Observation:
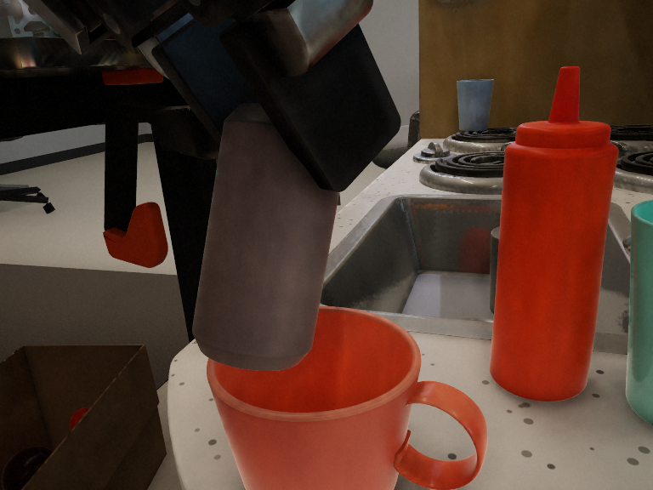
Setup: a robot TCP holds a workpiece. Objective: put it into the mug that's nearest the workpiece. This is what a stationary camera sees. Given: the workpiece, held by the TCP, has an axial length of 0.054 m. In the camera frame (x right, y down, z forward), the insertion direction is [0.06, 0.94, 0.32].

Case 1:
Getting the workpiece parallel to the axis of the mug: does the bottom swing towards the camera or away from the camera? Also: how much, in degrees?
12° away

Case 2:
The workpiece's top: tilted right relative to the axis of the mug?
Yes

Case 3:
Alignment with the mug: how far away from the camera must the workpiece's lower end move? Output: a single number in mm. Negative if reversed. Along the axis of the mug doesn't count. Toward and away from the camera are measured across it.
+19

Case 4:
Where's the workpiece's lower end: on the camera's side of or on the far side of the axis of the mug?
Camera's side
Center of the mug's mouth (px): (313, 352)
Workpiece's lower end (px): (250, 352)
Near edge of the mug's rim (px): (326, 413)
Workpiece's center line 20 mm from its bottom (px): (264, 267)
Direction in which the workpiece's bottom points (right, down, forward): [-0.17, 0.98, 0.09]
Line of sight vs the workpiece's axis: 72°
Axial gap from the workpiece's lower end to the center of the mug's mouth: 13 mm
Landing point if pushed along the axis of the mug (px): (256, 400)
